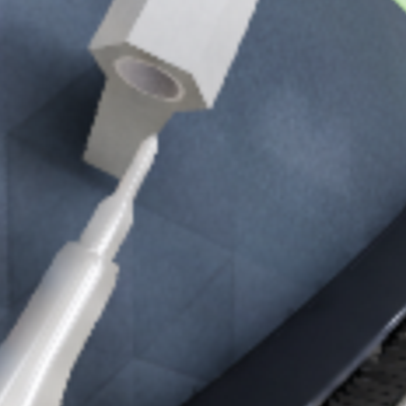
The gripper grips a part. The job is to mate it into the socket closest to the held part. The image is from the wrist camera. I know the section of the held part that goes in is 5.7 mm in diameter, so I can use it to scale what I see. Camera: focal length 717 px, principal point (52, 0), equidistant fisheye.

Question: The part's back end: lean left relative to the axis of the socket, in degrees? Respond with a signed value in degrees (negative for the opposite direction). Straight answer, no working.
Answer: 0.6
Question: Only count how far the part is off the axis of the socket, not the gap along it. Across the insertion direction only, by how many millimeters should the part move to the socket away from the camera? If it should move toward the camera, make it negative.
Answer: +5 mm
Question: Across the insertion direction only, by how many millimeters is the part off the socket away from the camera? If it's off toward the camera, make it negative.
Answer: -5 mm
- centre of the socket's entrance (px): (148, 79)
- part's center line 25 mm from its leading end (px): (48, 336)
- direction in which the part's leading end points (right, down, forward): [0.47, -0.78, 0.41]
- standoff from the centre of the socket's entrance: 0.7 cm
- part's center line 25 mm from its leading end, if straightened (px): (50, 338)
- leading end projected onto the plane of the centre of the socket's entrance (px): (182, 78)
